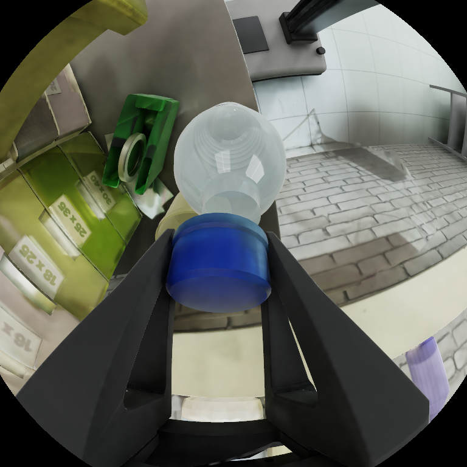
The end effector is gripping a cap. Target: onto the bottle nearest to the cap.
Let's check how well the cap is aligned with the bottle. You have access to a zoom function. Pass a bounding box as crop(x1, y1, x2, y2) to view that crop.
crop(110, 130, 310, 330)
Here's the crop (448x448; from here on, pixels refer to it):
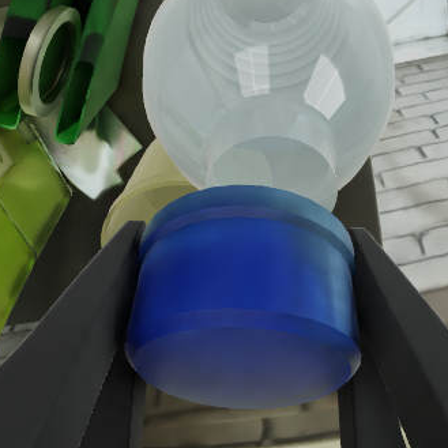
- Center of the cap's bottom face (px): [246, 263]
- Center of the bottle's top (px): [271, 195]
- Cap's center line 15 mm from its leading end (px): [243, 345]
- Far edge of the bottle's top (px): [269, 245]
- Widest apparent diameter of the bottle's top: 134 px
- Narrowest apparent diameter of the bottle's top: 107 px
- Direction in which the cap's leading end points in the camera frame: [-0.01, -0.75, 0.66]
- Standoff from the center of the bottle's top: 17.4 mm
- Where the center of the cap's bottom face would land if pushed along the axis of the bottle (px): [249, 201]
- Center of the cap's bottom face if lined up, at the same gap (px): [272, 257]
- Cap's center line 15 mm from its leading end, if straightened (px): [244, 338]
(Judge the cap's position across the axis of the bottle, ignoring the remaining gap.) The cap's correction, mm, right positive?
4.3 mm
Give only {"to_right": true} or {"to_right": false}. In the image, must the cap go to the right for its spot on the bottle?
{"to_right": true}
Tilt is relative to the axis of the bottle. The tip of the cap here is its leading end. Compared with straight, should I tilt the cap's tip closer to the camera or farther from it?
Farther from the camera.
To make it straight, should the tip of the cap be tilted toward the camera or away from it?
The tip should be tilted 8° away from the camera.
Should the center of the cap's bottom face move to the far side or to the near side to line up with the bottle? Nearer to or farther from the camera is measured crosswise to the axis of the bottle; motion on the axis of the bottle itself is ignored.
Near side
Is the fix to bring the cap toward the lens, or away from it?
Toward the lens, 1.5 mm.
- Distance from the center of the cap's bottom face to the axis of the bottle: 4.6 mm
